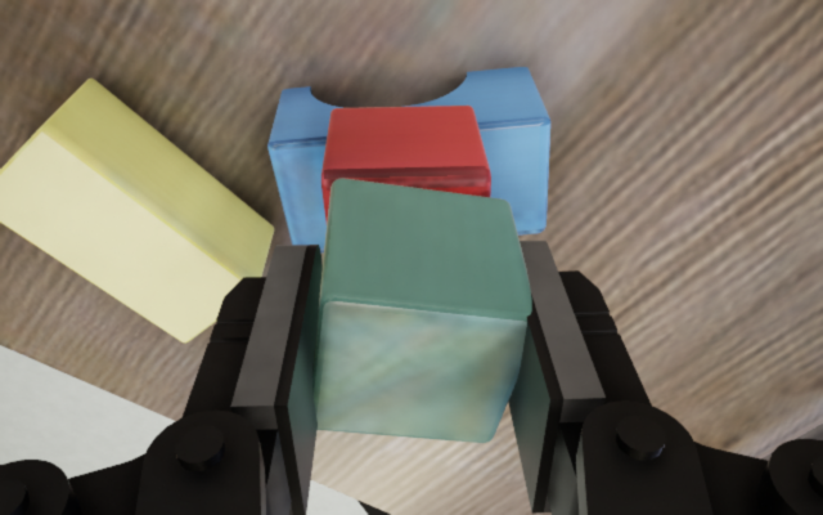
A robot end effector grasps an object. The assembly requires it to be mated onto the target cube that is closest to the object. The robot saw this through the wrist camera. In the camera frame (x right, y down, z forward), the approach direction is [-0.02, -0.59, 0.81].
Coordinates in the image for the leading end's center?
(409, 253)
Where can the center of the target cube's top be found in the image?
(409, 248)
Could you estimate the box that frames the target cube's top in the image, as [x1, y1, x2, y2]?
[320, 177, 495, 309]
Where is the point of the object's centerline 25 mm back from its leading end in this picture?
(414, 359)
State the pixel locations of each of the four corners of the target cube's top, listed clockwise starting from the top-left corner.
(320, 181), (495, 177), (486, 305), (334, 309)
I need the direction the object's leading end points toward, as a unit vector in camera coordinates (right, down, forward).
[-0.03, -0.64, 0.77]
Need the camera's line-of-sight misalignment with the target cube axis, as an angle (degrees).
35 deg
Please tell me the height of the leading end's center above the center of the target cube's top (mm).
1.3 mm
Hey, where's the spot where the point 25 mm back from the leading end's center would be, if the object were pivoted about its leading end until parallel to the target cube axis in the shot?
(413, 351)
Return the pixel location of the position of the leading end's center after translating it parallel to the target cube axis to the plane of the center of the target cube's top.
(409, 249)
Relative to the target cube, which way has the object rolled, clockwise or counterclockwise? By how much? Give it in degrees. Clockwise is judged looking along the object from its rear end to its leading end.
clockwise, 11 deg
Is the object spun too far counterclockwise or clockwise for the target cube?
Clockwise
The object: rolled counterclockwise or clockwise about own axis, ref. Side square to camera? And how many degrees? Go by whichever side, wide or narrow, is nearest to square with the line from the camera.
clockwise, 12 deg
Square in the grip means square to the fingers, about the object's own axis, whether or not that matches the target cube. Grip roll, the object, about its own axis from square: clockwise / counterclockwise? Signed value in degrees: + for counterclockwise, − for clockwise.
-10
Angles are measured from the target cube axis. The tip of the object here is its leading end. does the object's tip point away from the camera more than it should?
no
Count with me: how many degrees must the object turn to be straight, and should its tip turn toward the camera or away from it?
4 degrees, away from the camera.
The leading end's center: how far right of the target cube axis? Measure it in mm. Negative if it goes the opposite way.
0.1
